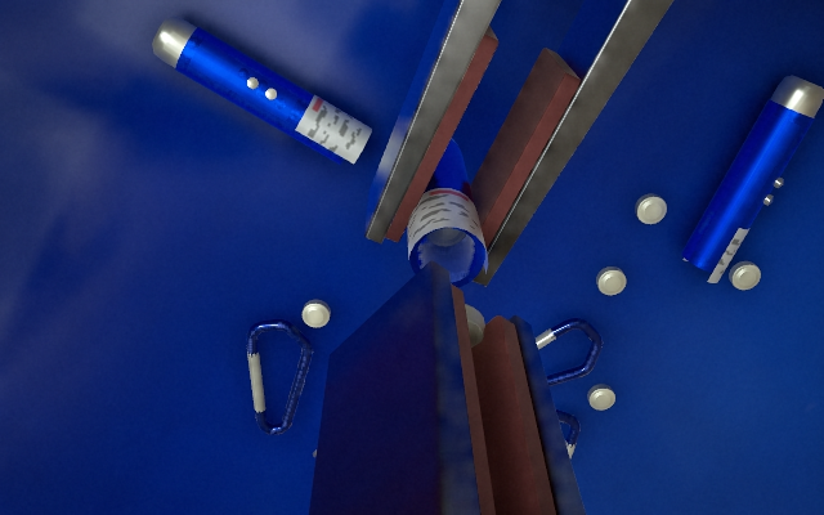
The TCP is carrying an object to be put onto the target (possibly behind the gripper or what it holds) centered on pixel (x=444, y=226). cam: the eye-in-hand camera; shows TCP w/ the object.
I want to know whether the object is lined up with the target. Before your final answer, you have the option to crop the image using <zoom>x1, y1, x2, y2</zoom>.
<zoom>330, 180, 540, 390</zoom>
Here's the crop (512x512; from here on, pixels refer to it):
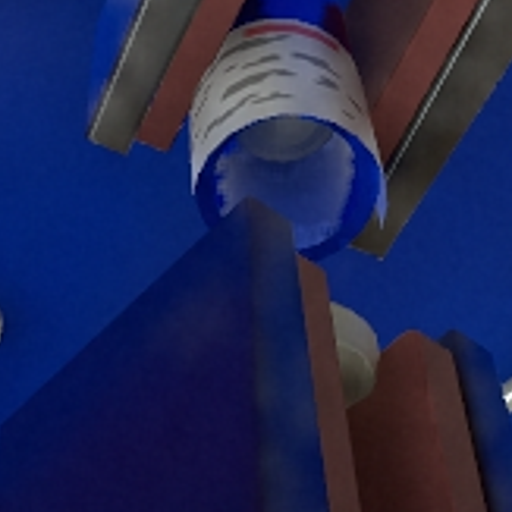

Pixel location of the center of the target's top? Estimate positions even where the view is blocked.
[280, 111]

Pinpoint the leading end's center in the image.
[306, 339]

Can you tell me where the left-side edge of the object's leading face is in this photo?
[234, 336]

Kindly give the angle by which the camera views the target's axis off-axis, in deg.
22°

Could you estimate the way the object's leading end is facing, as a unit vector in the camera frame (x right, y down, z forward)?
[0.13, -0.74, 0.66]

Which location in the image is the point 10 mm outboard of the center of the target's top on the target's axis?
[286, 164]

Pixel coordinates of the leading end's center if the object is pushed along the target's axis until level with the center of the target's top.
[283, 138]

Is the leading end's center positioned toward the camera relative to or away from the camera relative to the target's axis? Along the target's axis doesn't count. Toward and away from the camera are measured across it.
away

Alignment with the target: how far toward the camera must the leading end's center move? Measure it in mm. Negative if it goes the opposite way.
2.2

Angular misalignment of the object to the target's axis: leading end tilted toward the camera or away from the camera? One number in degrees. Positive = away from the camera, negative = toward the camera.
-23

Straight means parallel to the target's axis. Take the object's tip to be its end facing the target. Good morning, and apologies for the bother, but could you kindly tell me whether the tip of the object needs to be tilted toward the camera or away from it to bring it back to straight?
Away

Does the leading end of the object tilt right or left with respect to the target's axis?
right
